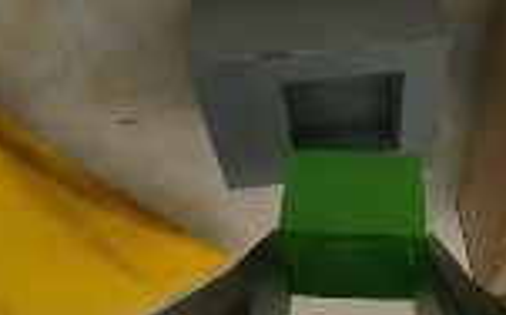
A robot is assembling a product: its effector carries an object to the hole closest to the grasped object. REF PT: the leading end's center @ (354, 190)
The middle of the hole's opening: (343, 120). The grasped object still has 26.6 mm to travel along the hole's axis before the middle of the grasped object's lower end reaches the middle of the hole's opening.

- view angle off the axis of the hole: 48°
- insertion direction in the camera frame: [-0.11, -0.78, 0.61]
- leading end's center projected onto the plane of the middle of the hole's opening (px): (343, 113)

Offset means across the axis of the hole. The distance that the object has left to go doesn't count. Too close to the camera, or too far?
Too close.

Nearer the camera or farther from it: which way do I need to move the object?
Farther from it.

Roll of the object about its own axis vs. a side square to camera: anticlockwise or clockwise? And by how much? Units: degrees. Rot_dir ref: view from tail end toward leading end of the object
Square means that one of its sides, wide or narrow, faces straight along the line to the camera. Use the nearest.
0°

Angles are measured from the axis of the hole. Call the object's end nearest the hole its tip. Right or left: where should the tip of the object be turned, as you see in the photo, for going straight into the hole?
left

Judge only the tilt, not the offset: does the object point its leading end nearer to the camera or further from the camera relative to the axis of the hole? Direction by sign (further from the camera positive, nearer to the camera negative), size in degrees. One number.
1

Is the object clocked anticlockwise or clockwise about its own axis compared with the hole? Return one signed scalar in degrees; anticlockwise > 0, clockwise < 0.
-2
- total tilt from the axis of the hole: 9°
